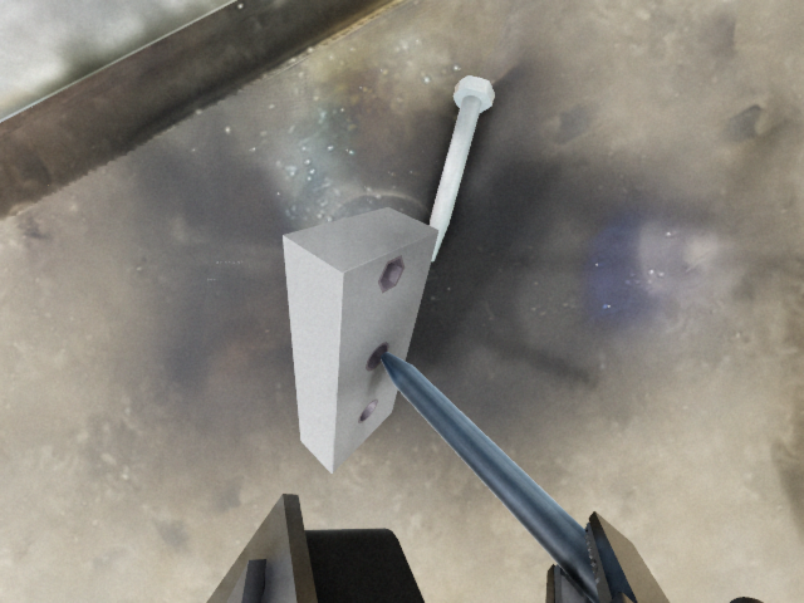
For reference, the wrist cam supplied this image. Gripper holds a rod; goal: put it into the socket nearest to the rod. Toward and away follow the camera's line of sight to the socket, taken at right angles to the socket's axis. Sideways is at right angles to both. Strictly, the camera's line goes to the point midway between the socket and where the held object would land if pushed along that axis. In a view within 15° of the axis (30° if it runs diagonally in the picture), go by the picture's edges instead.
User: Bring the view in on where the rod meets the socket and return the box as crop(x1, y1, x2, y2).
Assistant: crop(360, 290, 490, 420)
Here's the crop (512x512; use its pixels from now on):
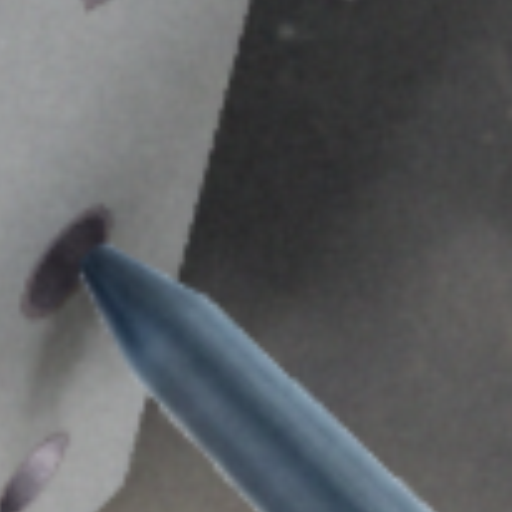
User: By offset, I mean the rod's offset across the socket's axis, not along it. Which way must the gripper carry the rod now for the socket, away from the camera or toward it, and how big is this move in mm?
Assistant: Toward the camera, 4.7 mm.
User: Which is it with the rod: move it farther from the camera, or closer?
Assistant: Move it closer to the camera, 4.7 mm.
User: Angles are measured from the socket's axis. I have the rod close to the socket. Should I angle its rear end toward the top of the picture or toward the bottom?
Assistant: Top
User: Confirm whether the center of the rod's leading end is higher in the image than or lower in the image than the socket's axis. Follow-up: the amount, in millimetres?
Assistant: Higher, 2.8 mm
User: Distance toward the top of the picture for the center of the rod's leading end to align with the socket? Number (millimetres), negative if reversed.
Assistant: -2.8
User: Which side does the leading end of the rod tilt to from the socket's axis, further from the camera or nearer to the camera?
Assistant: Further
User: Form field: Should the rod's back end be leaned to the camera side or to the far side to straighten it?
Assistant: The back end should be leaned 14.6° to the far side.
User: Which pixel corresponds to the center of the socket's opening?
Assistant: (68, 263)
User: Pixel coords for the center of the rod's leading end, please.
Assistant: (92, 257)
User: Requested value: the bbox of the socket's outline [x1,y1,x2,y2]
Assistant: [28, 215, 104, 310]
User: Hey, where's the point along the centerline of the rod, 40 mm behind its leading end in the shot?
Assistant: (270, 439)
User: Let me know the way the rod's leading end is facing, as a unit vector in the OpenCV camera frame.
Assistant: [-0.61, -0.46, 0.64]
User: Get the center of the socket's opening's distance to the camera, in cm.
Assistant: 17.2 cm
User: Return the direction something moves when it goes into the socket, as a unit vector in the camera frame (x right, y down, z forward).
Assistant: [-0.77, -0.48, 0.41]
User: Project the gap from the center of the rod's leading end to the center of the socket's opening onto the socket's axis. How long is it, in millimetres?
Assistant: 0.7 mm
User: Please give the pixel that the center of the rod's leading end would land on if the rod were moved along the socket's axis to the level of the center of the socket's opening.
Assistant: (88, 254)
